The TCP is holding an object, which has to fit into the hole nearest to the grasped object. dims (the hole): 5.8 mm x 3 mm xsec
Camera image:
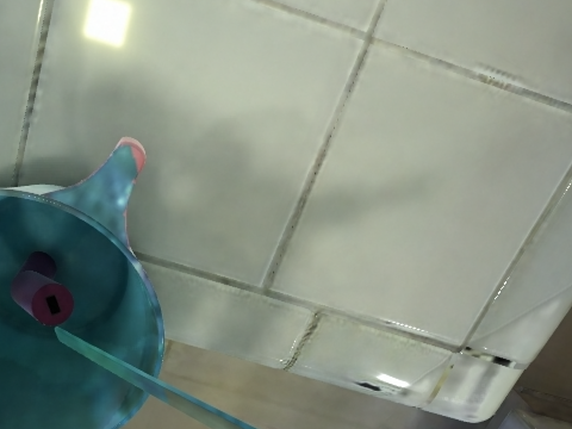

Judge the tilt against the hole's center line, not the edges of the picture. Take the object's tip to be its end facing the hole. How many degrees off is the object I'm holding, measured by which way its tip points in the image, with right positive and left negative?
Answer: -6°
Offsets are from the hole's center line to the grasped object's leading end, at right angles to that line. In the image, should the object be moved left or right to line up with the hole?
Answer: Right
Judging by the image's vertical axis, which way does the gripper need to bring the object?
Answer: Up
